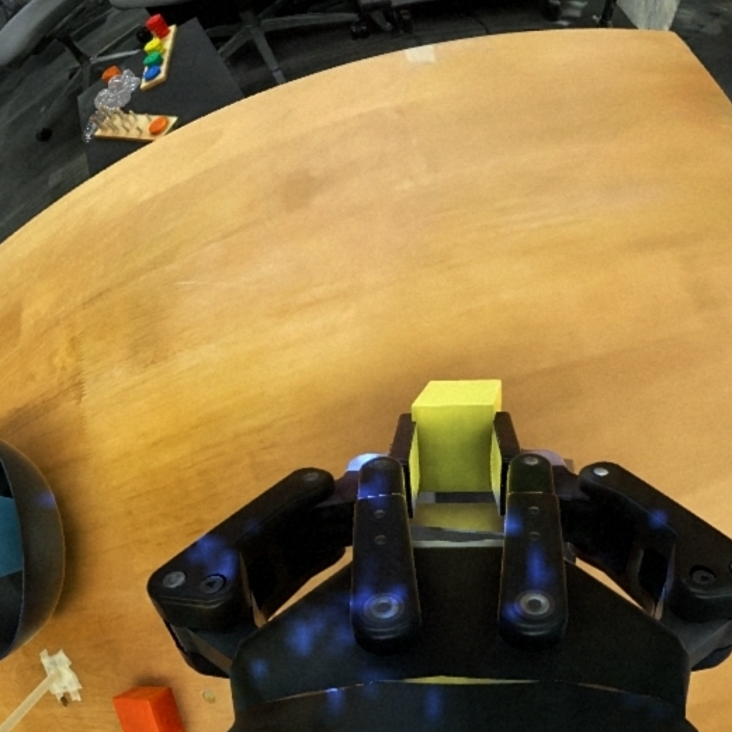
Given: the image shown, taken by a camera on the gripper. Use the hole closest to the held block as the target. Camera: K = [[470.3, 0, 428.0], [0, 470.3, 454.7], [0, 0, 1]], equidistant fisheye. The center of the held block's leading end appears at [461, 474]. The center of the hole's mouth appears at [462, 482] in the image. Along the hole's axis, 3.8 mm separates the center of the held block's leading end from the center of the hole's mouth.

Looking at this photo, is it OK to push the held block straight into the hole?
Yes. It's lined up and straight, so guide it straight in.
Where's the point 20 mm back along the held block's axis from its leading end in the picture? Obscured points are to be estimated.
[459, 426]
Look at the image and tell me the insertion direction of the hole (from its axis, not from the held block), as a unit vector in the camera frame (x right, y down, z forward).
[0.06, 0.90, 0.44]
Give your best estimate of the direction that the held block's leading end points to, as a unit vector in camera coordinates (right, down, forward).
[0.05, 0.90, 0.44]
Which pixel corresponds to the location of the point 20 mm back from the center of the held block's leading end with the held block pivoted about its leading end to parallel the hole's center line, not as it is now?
[459, 426]
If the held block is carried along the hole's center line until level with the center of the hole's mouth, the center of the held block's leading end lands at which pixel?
[461, 482]
